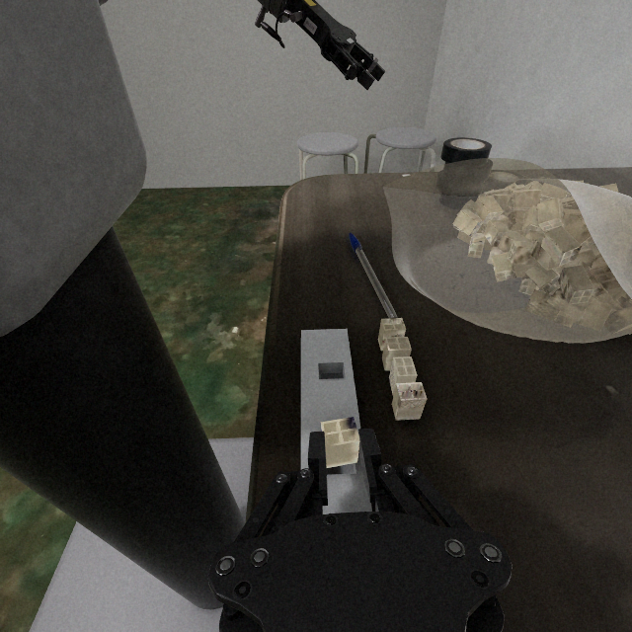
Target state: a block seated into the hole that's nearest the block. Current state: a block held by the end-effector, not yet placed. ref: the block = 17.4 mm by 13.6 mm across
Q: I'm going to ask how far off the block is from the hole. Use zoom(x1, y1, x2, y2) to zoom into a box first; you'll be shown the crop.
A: zoom(290, 420, 390, 520)
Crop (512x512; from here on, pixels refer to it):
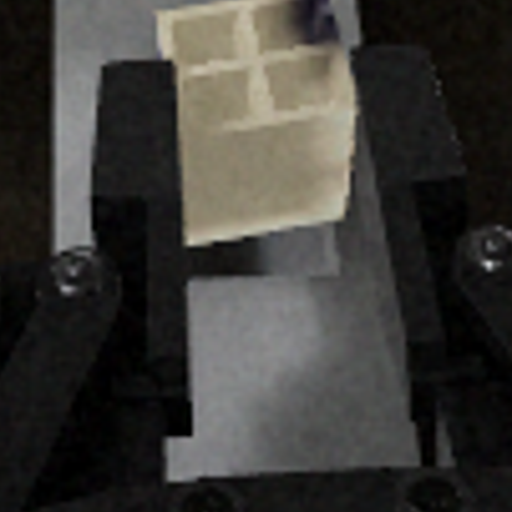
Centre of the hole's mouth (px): (248, 211)
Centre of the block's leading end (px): (250, 170)
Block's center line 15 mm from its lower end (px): (253, 103)
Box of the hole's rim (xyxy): [163, 146, 339, 280]
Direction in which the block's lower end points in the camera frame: [0.03, 0.73, 0.69]
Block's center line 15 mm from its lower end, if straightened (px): (255, 101)
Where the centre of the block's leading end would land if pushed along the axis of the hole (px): (248, 197)

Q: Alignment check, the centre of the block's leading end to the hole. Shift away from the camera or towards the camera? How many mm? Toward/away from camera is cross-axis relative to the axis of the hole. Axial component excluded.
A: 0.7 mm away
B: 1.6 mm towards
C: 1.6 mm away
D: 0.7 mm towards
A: B

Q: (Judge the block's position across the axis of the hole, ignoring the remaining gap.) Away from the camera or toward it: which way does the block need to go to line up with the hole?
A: toward

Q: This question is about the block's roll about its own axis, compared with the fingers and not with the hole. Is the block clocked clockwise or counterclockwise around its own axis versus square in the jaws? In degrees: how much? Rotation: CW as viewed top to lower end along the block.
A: Counterclockwise, 9°

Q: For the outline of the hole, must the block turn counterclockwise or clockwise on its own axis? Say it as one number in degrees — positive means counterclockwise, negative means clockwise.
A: -8

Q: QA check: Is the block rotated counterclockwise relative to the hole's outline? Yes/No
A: Yes
